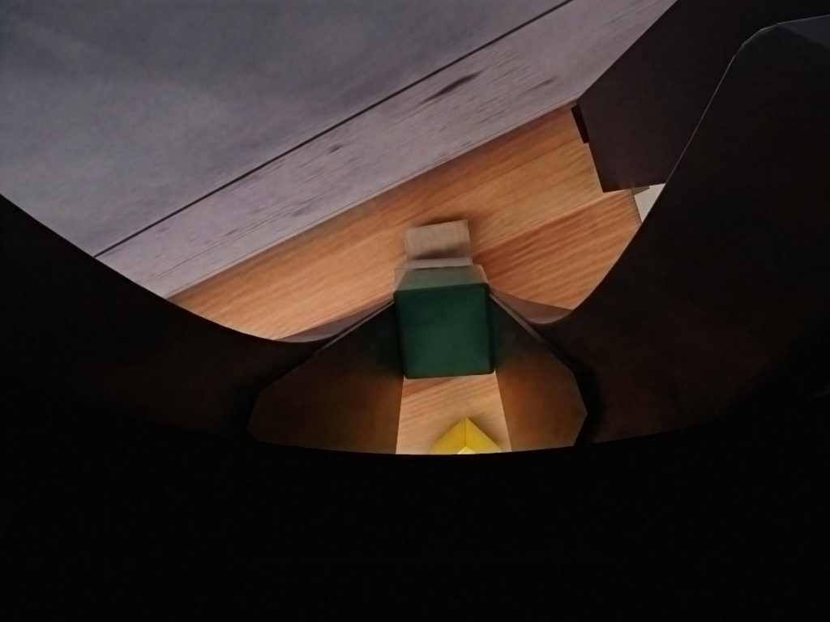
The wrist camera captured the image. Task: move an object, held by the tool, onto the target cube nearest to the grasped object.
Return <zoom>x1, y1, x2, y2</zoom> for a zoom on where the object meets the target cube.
<zoom>370, 210, 540, 380</zoom>
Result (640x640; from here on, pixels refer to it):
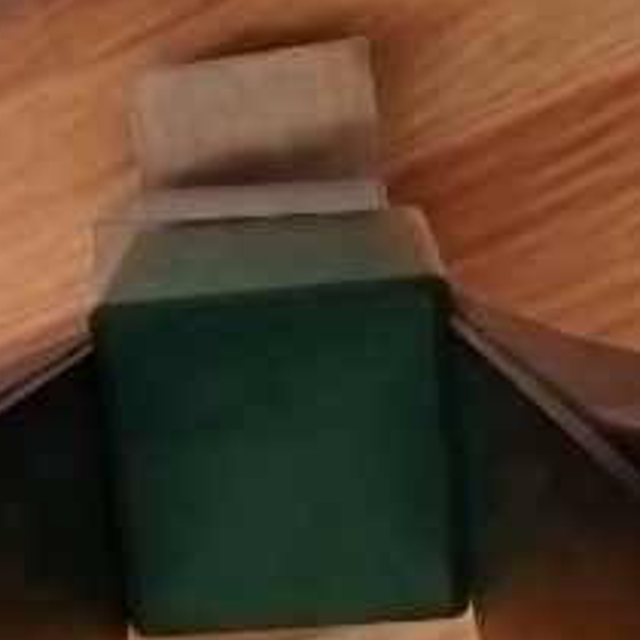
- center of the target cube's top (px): (238, 363)
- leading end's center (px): (286, 362)
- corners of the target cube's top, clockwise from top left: (88, 223), (375, 208), (385, 499), (111, 507)
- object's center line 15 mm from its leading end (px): (284, 415)
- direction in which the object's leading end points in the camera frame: [0.08, -0.32, 0.94]
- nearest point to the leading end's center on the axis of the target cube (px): (236, 372)
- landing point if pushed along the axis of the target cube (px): (287, 353)
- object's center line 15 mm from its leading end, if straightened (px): (280, 401)
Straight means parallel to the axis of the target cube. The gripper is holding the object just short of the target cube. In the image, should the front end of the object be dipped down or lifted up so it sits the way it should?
down
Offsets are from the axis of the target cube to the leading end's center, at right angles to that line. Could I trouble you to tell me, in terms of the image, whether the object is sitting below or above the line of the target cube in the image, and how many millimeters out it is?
Above, 1.1 mm
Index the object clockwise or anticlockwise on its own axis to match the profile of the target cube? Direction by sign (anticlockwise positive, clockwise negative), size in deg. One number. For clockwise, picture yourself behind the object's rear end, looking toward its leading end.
-2
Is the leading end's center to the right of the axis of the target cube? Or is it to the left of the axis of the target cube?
right
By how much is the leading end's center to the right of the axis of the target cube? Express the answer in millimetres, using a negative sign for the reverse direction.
4.9
